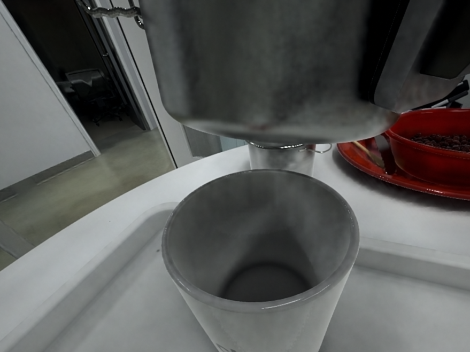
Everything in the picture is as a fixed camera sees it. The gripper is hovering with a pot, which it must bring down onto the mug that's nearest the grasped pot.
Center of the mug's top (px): (255, 213)
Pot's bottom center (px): (274, 115)
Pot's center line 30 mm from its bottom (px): (284, 21)
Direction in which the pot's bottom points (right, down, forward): [-0.04, 0.81, 0.58]
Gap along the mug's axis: 31 mm
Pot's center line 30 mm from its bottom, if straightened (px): (272, 21)
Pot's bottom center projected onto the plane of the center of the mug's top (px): (276, 176)
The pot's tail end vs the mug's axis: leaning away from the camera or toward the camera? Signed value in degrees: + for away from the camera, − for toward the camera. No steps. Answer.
4
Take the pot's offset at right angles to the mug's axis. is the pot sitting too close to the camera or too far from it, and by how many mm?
too far from the camera, 29 mm
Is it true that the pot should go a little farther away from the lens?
No
